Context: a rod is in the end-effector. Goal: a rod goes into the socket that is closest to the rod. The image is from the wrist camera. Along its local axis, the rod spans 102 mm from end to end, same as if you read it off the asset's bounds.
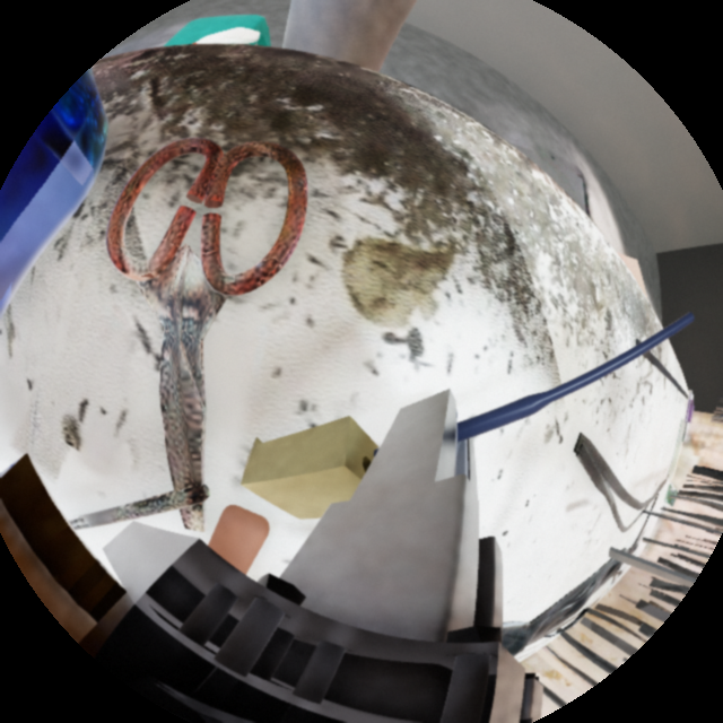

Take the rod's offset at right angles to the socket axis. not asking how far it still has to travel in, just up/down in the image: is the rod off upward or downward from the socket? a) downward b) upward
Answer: b

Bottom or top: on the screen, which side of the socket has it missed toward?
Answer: top

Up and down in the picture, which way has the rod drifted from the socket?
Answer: Up

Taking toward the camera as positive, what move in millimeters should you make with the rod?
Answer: -2 mm

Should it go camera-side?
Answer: No.

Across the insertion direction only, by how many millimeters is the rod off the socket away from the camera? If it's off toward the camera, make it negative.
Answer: -2 mm

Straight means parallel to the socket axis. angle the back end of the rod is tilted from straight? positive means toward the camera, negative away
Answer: +7°

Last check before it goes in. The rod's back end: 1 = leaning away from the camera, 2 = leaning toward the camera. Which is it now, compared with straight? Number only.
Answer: 2

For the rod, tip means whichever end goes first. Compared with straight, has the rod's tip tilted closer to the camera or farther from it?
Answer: Farther from the camera.
